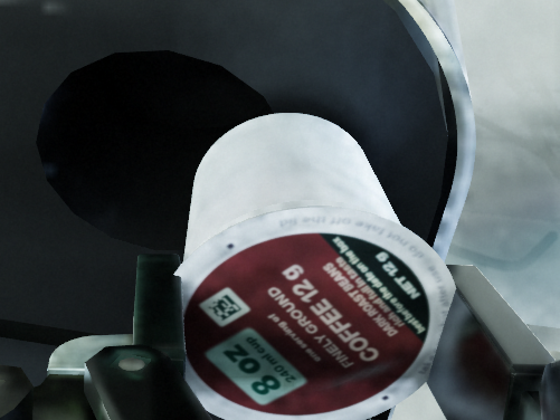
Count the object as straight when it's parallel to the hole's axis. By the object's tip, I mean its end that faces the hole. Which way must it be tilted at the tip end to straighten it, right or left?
right

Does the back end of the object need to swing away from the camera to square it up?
Yes

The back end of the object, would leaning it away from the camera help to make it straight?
Yes

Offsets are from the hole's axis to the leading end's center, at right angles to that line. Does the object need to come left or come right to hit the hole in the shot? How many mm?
Left, 25.6 mm

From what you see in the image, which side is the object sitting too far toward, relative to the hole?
The right

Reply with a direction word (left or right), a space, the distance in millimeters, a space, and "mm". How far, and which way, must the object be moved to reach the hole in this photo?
left 25.6 mm

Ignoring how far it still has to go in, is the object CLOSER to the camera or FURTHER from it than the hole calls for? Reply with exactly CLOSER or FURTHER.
CLOSER

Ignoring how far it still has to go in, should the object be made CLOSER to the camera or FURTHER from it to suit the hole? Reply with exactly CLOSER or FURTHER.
FURTHER
